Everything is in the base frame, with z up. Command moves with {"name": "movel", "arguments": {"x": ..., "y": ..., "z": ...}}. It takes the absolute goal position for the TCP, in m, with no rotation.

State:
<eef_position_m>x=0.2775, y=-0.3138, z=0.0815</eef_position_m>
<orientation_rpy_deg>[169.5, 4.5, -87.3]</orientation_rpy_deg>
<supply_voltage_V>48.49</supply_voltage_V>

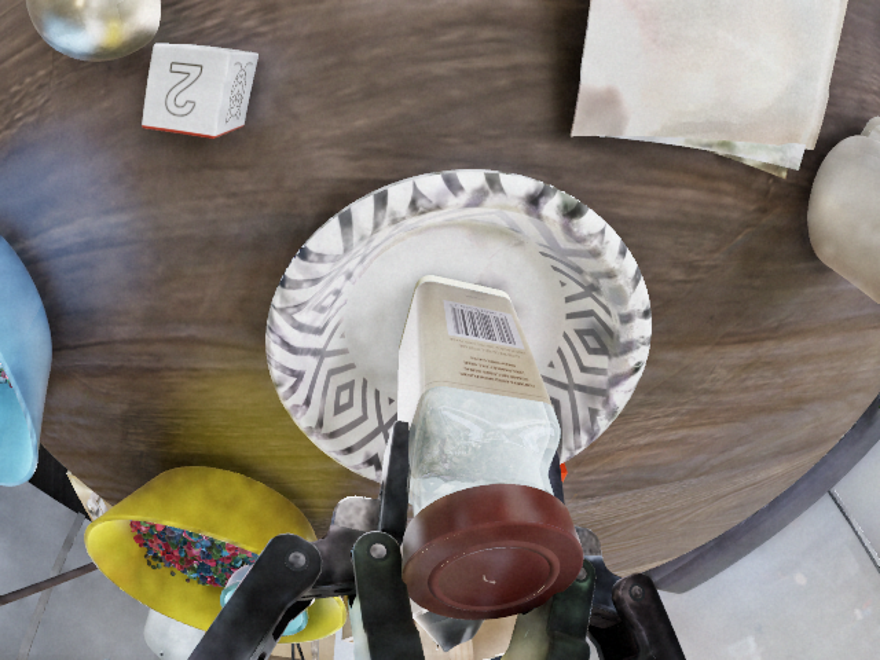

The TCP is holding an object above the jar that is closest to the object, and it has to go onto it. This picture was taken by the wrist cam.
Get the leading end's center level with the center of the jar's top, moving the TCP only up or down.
{"name": "movel", "arguments": {"x": 0.2775, "y": -0.3138, "z": 0.0754}}
